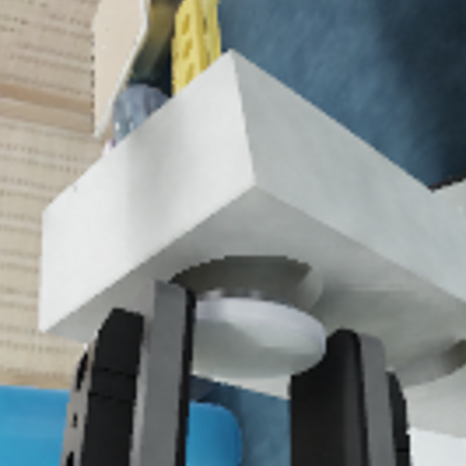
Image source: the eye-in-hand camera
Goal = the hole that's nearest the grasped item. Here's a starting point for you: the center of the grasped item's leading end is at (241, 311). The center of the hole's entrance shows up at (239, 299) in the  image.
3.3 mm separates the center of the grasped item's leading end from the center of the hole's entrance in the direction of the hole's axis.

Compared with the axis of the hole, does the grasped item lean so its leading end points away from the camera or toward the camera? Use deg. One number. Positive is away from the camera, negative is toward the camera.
-4
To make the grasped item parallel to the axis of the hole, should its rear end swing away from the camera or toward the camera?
Toward
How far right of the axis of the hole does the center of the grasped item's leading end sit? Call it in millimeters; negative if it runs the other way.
0.2
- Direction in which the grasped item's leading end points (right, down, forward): [0.05, -0.86, 0.50]
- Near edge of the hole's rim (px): (233, 255)
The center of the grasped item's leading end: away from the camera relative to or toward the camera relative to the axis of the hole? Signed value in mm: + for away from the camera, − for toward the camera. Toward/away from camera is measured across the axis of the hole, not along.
-1.6
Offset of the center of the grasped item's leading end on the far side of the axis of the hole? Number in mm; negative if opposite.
-1.6
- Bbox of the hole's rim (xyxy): [155, 254, 321, 336]
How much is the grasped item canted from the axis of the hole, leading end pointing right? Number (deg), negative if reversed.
10
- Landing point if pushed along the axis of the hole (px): (239, 295)
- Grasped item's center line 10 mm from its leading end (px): (238, 364)
